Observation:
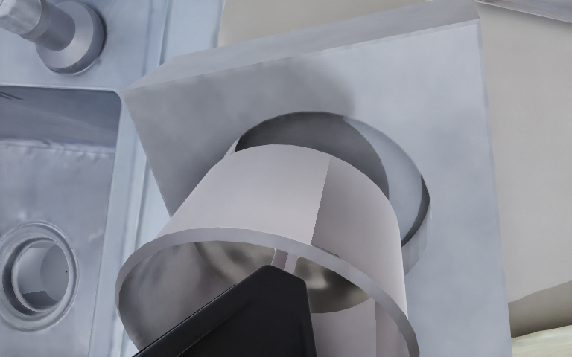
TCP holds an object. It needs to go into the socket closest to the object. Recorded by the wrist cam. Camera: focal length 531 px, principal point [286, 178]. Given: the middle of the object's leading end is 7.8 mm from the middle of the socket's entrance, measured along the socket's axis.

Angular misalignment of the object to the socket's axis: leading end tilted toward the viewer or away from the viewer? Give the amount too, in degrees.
toward, 10 degrees
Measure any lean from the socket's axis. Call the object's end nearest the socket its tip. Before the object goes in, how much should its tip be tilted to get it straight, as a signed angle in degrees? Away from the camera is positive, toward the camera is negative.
+10°
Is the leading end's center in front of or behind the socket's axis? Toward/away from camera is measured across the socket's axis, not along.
behind
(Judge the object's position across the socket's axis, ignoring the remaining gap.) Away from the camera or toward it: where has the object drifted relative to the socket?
Away from it
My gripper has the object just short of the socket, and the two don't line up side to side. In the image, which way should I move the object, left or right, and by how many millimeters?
Right, 5 mm
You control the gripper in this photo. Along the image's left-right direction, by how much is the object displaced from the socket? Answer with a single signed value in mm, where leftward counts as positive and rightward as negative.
+5 mm
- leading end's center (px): [294, 229]
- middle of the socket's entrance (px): [317, 214]
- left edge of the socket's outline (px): [215, 177]
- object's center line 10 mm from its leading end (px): [285, 256]
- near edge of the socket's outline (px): [354, 118]
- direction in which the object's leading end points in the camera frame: [0.22, -0.61, 0.76]
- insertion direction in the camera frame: [0.23, -0.46, 0.86]
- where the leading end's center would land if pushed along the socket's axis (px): [299, 214]
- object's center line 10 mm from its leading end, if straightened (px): [285, 251]
